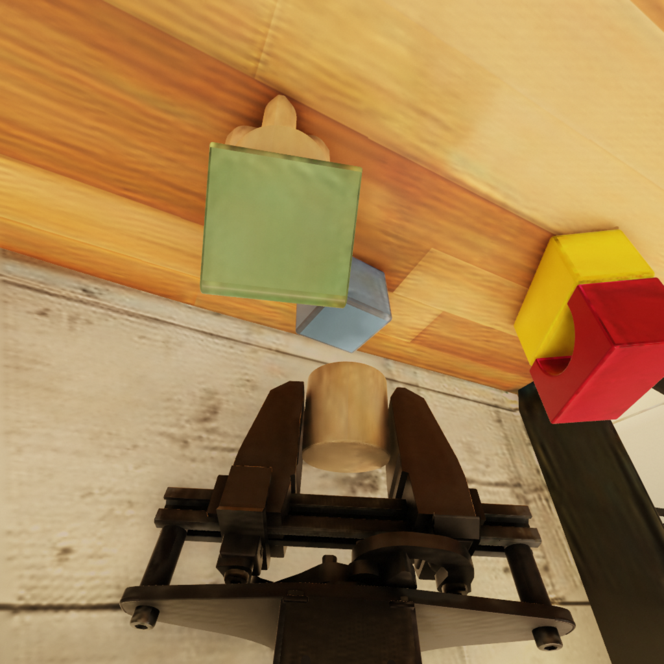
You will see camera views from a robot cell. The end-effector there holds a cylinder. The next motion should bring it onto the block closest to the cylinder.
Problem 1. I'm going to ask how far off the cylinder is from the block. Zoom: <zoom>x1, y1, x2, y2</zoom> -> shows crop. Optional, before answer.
<zoom>180, 180, 480, 480</zoom>
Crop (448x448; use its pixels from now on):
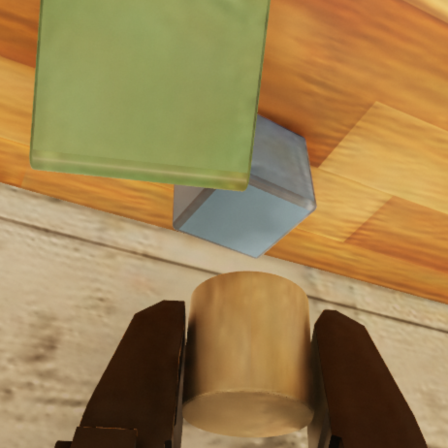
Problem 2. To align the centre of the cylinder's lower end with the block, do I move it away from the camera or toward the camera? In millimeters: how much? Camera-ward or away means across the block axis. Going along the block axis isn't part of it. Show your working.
Leading end at [249, 302], block at [243, 220]
Gap along the axis ≈ 25.8 mm
Pushed straight on, it lands at [244, 221]
Its miss has a component of 1.4 px away from the camera
Scale that way ≈ 2.27 px/mm
Offset = 1.4 / 2.27 = 0.6 mm
Answer: Toward, 0.6 mm
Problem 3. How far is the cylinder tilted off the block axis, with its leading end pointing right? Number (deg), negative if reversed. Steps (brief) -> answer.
Leading end at [249, 302]
20 mm back along its center line: [247, 378]
If it were straight, that would be at [253, 378]
The difference has a component of 6.2 px left
At about 4.4 px/mm, that's 6.2 / 4.4 = 1.4 mm
Its rear end leans asin(1.4 / 20) = 4° that way, so its leading end points right
Answer: 4
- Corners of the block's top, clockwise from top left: [225, 169], [319, 208], [258, 261], [171, 231]
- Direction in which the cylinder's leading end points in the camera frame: [0.04, -0.79, 0.61]
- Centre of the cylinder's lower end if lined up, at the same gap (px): [248, 300]
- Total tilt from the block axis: 4°
